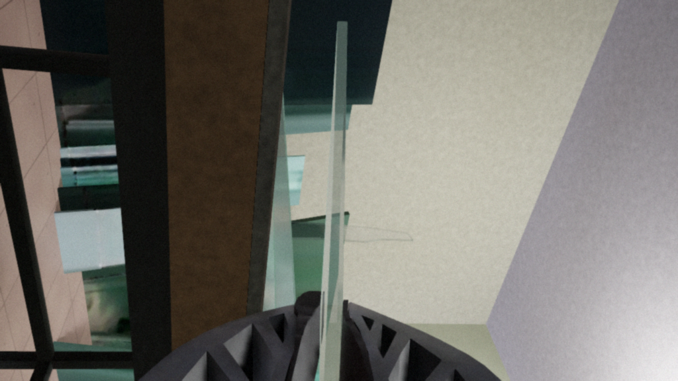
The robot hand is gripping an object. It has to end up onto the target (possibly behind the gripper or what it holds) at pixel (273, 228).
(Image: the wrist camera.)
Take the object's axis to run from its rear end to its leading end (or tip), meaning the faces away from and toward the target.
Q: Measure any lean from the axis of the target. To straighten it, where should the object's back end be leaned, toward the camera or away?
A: It should be leaned away from the camera.
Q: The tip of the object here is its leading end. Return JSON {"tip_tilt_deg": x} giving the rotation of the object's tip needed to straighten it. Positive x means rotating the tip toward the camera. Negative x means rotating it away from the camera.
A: {"tip_tilt_deg": 10.0}
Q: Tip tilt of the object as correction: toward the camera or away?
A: As correction, the tip should be tilted 10.0° toward the camera.
